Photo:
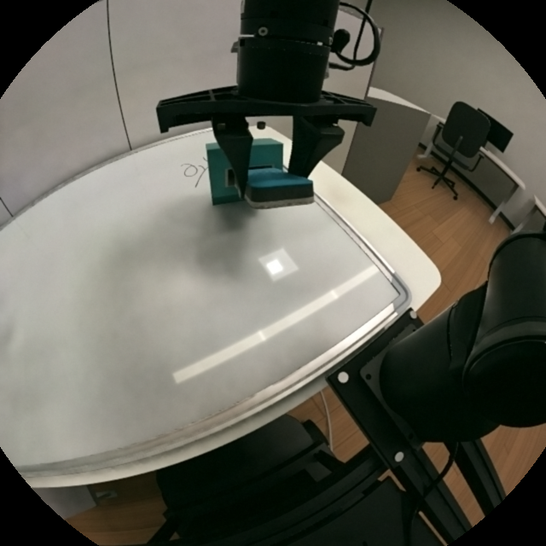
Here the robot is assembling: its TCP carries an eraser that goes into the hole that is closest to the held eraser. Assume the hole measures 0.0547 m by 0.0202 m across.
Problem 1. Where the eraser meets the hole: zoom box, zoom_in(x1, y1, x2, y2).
zoom_in(210, 160, 310, 260)
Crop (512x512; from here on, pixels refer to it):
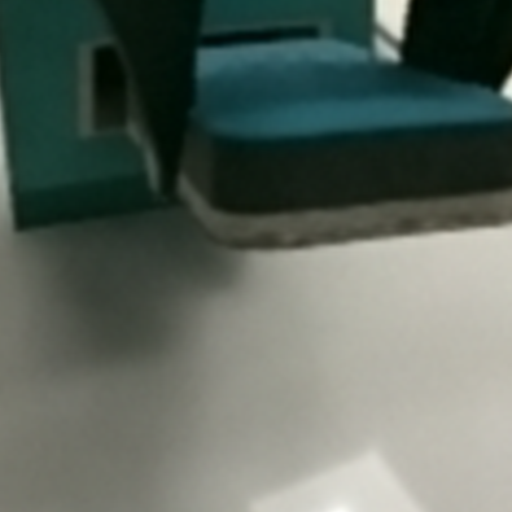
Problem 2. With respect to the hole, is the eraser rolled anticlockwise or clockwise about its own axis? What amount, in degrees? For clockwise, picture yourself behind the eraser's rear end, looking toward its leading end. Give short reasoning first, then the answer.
Across its leading end, its midline runs from (227, 46) to (232, 118)
Matched to the hole, that would run from (227, 46) to (232, 118)
So it's rolled about 0°
So: 0°
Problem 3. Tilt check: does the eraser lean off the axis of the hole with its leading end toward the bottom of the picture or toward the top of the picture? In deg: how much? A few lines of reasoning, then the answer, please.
Leading end at (229, 82)
50 mm back along its center line: (287, 115)
If it were straight, that would be at (290, 154)
The difference has a component of 38.8 px toward the top of the picture
At about 4.86 px/mm, that's 38.8 / 4.86 = 8.0 mm
Its rear end leans asin(8.0 / 50) = 9° that way, so its leading end points toward the bottom of the picture
So: down, 9°
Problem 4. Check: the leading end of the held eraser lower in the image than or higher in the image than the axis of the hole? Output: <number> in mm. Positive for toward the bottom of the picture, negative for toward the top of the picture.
+2.0
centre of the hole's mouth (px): (208, 75)
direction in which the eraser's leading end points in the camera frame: [-0.29, -0.51, 0.81]
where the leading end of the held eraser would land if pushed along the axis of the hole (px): (229, 81)
